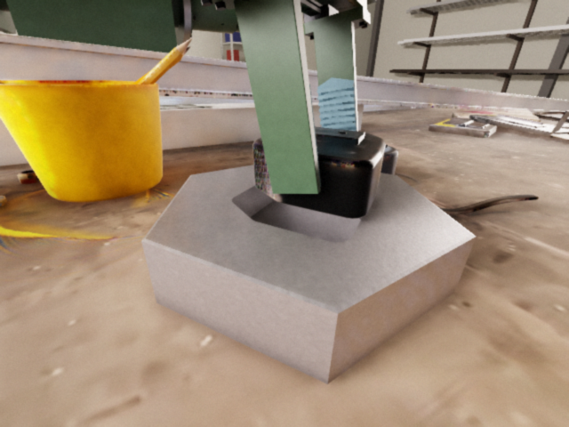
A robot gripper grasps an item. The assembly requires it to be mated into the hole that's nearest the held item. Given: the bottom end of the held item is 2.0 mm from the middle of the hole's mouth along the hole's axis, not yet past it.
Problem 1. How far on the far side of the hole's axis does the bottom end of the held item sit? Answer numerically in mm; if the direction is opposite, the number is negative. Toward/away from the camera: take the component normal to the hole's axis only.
+16.1

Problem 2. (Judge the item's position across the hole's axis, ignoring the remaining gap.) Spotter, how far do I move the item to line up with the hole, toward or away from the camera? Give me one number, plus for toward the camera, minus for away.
+16.1 mm

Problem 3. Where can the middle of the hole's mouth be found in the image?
(303, 198)

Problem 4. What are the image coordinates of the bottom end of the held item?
(319, 186)

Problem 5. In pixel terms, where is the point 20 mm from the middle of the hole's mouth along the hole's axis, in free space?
(305, 164)

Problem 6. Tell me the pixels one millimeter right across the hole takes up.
1.7

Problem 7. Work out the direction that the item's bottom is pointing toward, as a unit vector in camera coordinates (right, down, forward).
[-0.01, 0.89, 0.45]

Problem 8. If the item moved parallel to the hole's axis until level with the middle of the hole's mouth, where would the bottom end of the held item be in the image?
(319, 189)
